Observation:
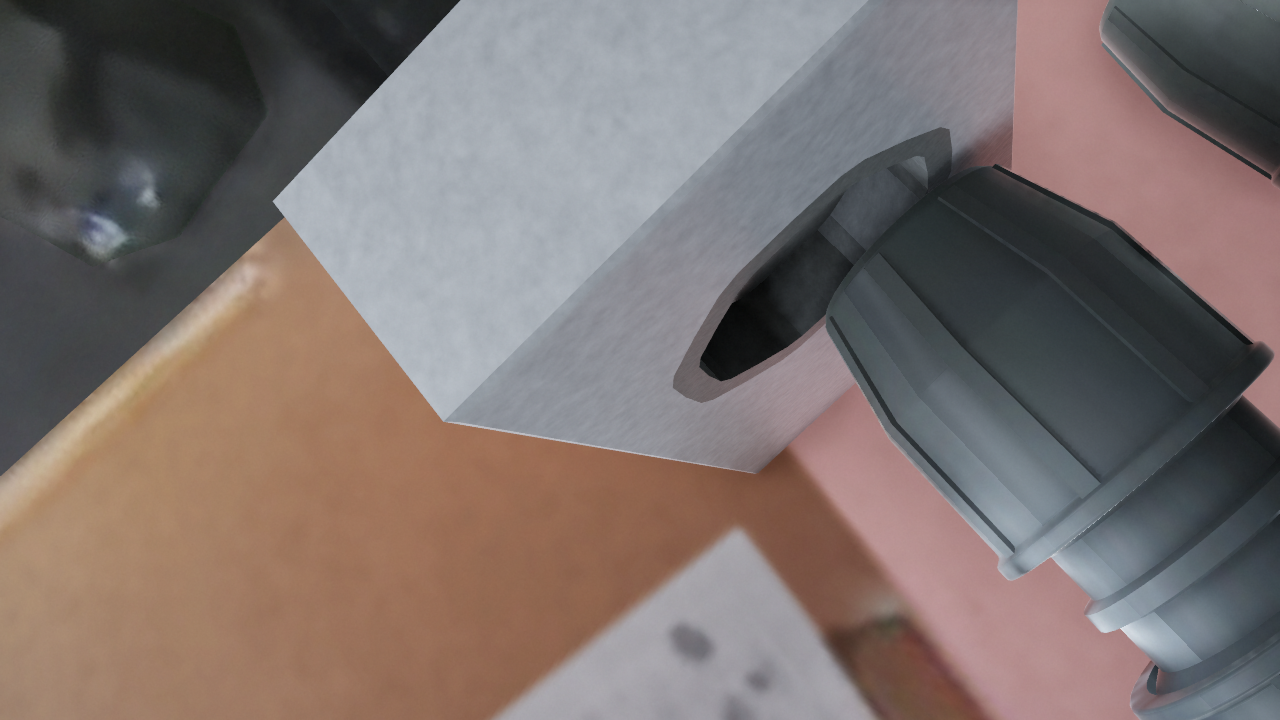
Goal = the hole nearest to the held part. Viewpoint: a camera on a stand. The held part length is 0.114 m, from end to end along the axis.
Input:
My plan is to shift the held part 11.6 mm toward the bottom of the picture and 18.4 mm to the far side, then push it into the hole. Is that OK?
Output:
No. That move goes the wrong way. Move the held part 11.6 mm toward the bottom of the picture and 18.4 mm to the near side. Then slide it straight in.
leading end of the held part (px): (903, 247)
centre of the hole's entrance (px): (816, 275)
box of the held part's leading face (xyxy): [819, 159, 989, 327]
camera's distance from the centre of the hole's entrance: 15.0 cm
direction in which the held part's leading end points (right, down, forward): [-0.63, -0.71, 0.31]
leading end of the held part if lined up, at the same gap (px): (823, 282)
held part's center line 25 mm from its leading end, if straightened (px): (1025, 363)
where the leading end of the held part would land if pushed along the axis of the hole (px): (897, 240)
